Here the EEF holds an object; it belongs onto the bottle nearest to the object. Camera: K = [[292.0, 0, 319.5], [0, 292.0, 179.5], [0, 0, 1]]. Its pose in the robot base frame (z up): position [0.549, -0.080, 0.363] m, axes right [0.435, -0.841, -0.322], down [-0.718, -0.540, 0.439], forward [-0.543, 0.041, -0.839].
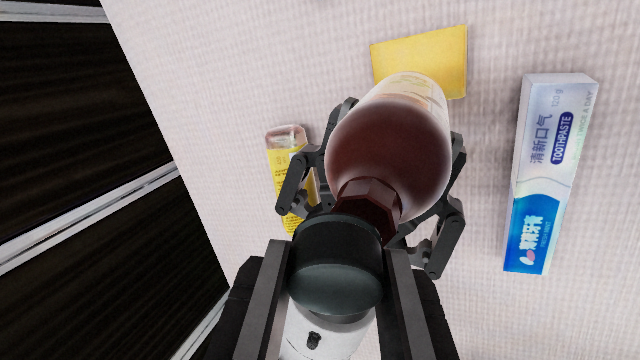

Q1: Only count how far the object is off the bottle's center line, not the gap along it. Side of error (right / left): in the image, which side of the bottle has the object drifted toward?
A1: Left
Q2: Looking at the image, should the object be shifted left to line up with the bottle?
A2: No
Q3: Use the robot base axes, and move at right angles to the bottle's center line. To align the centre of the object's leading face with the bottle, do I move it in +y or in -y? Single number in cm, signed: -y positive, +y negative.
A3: 0.4
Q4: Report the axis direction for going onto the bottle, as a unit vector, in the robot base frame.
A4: [0.00, 0.00, -1.00]
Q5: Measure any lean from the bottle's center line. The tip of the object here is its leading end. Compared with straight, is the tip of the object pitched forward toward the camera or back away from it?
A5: The tip is pitched forward toward the camera.
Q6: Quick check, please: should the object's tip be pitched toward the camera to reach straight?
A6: No
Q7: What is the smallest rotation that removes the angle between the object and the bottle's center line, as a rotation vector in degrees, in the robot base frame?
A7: [-18, 4, 0]
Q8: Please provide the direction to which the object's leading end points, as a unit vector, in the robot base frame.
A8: [0.07, 0.31, -0.95]
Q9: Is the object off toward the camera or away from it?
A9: away
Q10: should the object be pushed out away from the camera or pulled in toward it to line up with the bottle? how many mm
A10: pulled in toward the camera, 6 mm
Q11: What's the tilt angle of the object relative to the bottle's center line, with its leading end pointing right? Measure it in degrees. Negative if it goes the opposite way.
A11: -17
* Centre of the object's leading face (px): (336, 243)
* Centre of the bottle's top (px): (361, 223)
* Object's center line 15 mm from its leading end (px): (334, 284)
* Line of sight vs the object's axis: 52°
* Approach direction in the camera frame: [0.32, -0.44, 0.84]
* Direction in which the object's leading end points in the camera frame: [0.08, -0.63, 0.77]
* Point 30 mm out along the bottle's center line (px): (337, 289)
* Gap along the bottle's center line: 0.8 cm
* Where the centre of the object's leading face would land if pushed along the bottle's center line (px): (342, 229)
